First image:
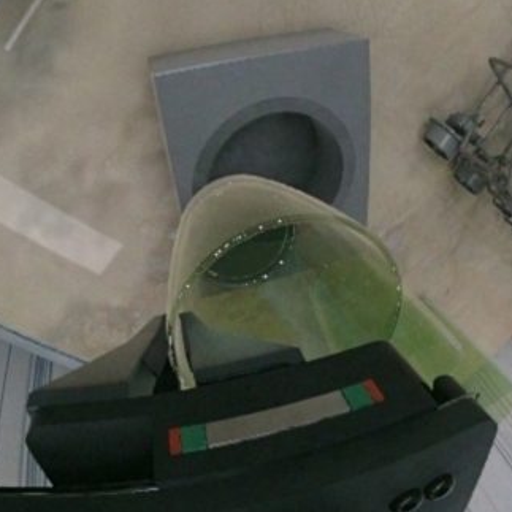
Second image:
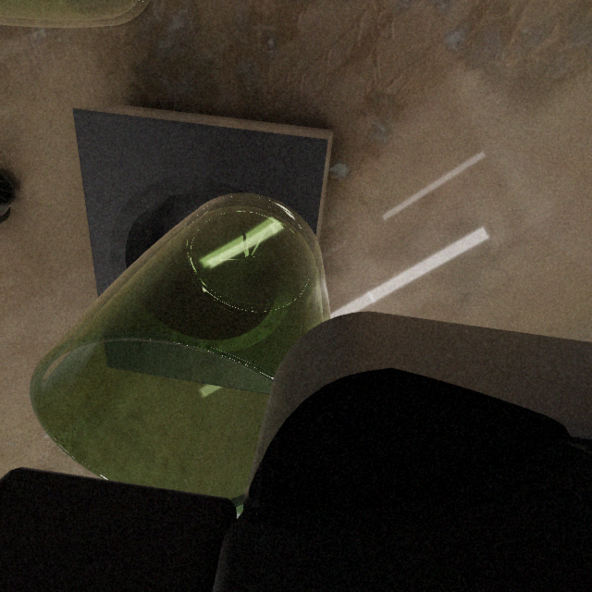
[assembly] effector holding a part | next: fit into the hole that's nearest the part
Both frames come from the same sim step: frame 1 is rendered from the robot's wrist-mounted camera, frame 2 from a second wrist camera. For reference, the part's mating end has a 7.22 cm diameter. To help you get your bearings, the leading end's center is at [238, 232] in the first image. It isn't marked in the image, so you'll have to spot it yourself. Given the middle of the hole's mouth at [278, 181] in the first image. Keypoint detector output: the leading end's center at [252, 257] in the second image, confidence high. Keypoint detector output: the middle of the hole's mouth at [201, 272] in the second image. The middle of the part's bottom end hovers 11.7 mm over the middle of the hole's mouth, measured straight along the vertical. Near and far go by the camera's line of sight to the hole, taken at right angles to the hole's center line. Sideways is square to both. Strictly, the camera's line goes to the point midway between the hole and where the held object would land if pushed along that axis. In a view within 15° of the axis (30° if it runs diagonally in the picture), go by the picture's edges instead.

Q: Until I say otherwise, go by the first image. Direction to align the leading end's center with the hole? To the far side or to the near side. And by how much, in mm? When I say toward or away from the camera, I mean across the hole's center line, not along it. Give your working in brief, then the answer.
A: The first image: leading end at [238, 232], hole at [278, 181]
The second image: leading end at [252, 257], hole at [201, 272]
Let g be the gap along the axis, d the offset away from the first image's camera, and s the offset to the right in the first image
s ≈ -31.9 mm
In the first image it looks 8.0 mm out along the axis: 0.56 g + 0.82 d + 0.11 s = 8.0
In the second image it looks -19.7 mm out along the axis: 0.51 g - 0.47 d + 0.72 s = -19.7
Solving: g = 11.9 mm, d = 5.9 mm
Answer: near side, 5.9 mm
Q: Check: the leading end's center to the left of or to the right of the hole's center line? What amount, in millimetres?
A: left, 31.9 mm
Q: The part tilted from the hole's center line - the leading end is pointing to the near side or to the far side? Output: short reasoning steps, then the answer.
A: Leading end at [238, 232]
50 mm back along its center line: [263, 276]
If it were straight, that would be at [268, 295]
The difference has a component of 17.3 px to the near side
At about 1.69 px/mm, that's 17.3 / 1.69 = 10.2 mm
Its rear end leans asin(10.2 / 50) = 12° that way, so its leading end points to the far side
Answer: far side
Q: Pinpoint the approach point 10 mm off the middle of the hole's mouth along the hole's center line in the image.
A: [285, 190]
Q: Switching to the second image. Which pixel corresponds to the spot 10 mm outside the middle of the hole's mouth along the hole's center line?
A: [193, 281]
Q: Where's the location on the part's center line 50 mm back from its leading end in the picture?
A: [221, 335]
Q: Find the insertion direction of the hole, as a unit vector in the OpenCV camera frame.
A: [0.13, -0.44, 0.89]
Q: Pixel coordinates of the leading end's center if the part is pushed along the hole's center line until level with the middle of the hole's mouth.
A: [258, 248]
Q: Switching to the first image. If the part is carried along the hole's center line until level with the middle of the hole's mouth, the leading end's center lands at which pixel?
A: [232, 220]
